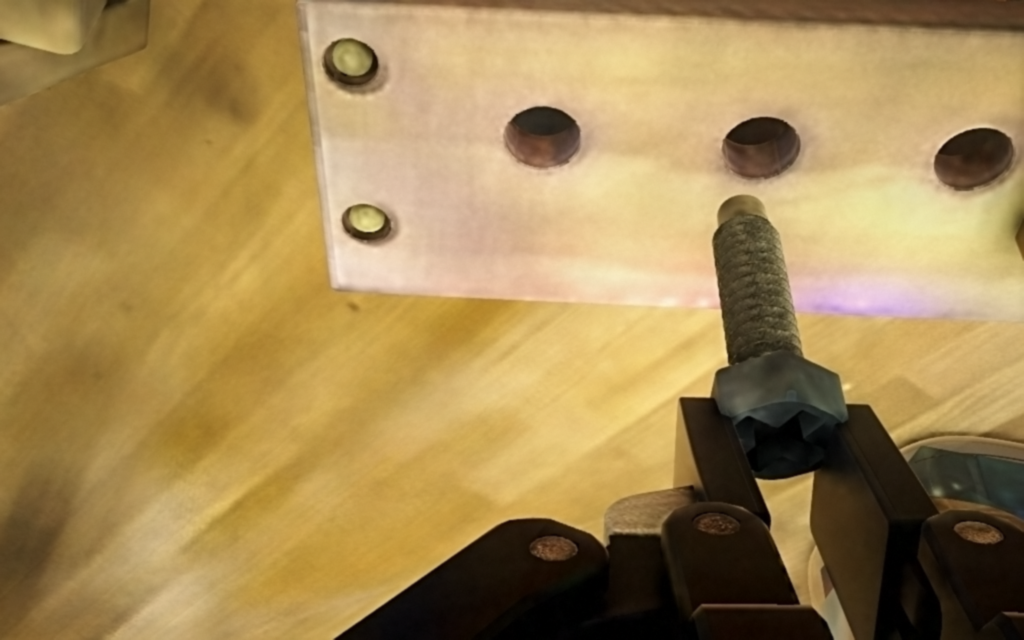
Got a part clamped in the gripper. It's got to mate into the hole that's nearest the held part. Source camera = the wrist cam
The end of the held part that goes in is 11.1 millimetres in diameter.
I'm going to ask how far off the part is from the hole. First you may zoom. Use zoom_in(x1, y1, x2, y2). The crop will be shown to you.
zoom_in(580, 10, 950, 380)
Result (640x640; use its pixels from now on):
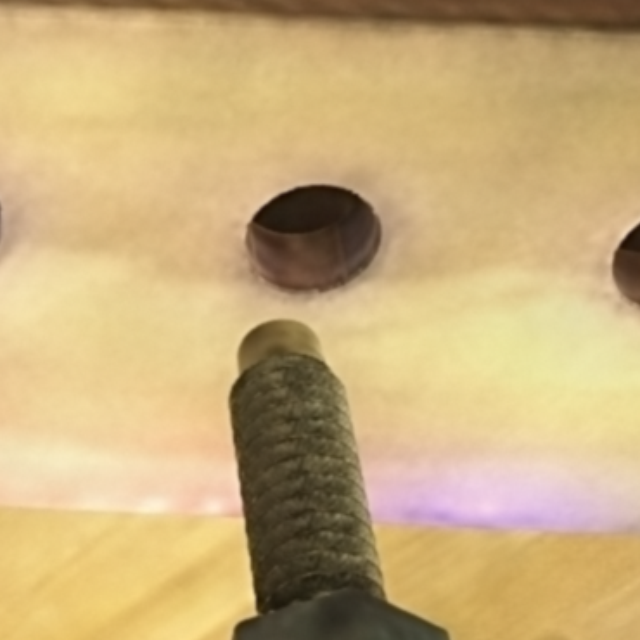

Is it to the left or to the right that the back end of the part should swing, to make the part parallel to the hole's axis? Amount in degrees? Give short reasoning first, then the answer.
Leading end at (278, 347)
30 mm back along its center line: (313, 564)
If it were straight, that would be at (311, 563)
The difference has a component of 1.5 px to the right
At about 11.3 px/mm, that's 1.5 / 11.3 = 0.1 mm
Its back end leans asin(0.1 / 30) = 0° that way
So: 0°

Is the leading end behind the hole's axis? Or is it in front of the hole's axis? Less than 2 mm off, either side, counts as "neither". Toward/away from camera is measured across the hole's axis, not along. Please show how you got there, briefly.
Leading end at (278, 347), hole at (311, 240)
Gap along the axis ≈ 19.5 mm
Pushed straight in, it lands at (260, 230)
Its miss has a component of 19.6 px toward the viewer
Scale that way ≈ 7.34 px/mm
Offset = 19.6 / 7.34 = 2.7 mm
So: in front
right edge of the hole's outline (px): (378, 227)
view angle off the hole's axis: 38°
